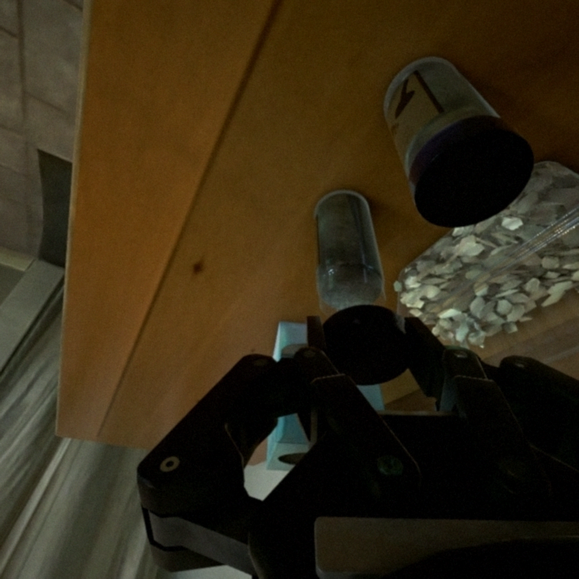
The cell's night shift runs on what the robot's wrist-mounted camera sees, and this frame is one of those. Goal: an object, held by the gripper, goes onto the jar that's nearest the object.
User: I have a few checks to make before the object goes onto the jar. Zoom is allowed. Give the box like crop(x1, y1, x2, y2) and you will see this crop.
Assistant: crop(250, 170, 470, 390)
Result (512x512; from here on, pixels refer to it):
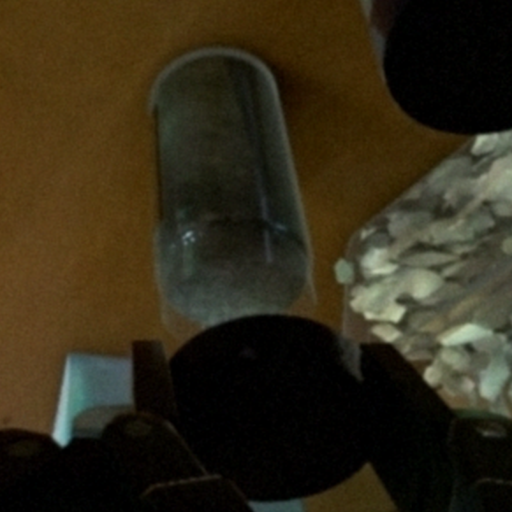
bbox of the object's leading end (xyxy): [159, 312, 369, 458]
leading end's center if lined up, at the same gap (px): [252, 423]
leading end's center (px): [262, 391]
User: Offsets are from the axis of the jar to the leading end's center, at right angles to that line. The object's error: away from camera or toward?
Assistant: Toward the camera.
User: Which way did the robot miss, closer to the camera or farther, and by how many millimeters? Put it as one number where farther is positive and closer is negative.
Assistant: -13.6 mm
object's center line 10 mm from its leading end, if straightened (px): [268, 432]
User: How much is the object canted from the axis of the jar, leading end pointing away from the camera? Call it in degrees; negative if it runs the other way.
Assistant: 12.7
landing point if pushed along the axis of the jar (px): [243, 251]
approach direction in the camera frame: [0.02, -0.77, 0.64]
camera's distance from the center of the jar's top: 20.7 cm
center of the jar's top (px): [235, 286]
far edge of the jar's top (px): [240, 327]
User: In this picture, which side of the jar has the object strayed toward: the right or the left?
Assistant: It has strayed toward the right.
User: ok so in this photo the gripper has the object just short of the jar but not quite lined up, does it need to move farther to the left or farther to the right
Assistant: farther to the left
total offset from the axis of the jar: 14.0 mm
